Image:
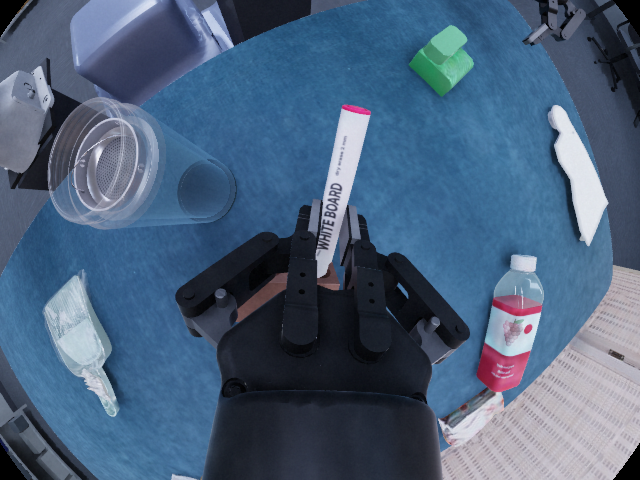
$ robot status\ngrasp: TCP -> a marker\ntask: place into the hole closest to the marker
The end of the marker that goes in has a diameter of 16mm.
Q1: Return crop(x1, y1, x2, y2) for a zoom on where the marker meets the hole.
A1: crop(260, 200, 370, 310)
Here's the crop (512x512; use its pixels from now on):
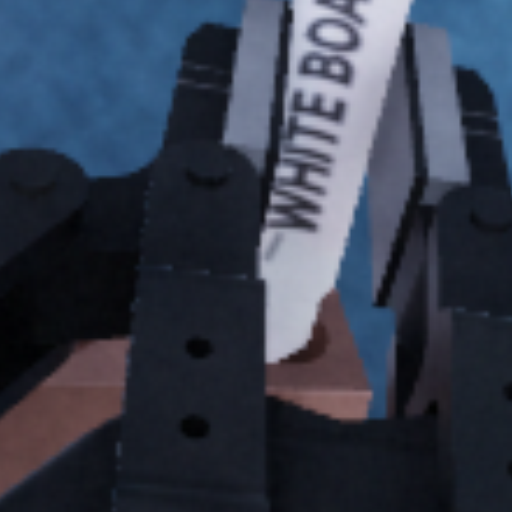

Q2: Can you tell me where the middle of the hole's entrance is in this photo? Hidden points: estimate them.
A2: [282, 332]

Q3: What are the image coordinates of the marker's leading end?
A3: [266, 350]

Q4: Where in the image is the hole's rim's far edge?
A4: [288, 304]

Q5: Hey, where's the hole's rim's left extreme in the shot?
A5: [234, 321]

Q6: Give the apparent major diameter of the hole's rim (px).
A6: 97

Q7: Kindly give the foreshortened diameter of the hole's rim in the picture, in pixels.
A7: 59

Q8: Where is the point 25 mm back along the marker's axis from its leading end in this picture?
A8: [292, 241]

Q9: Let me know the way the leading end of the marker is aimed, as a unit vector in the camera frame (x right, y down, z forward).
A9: [-0.17, 0.77, 0.61]

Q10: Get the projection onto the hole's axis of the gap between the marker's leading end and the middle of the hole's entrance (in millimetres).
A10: 1.2

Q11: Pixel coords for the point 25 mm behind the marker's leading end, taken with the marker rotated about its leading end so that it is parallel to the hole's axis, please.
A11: [295, 230]

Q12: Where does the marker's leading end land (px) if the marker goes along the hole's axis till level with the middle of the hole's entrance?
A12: [265, 355]

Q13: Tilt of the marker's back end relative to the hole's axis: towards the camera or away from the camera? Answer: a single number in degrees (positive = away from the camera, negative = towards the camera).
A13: -7

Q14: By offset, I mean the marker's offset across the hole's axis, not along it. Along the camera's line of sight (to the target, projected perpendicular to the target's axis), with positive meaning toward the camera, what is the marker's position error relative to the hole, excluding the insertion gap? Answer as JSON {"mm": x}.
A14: {"mm": 7.3}

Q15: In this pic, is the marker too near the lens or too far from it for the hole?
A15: Too near
